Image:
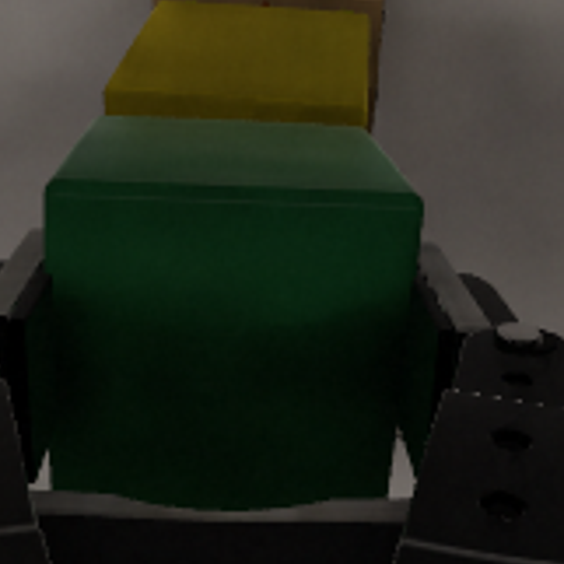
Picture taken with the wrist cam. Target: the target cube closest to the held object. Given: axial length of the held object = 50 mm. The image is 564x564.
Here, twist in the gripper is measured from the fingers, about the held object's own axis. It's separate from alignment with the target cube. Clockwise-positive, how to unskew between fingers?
-2°
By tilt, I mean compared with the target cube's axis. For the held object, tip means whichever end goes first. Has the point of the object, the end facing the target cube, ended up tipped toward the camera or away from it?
Away from it
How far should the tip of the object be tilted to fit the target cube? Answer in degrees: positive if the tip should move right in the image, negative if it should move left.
+5°
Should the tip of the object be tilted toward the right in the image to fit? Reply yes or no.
yes
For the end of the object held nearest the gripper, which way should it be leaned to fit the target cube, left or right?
left
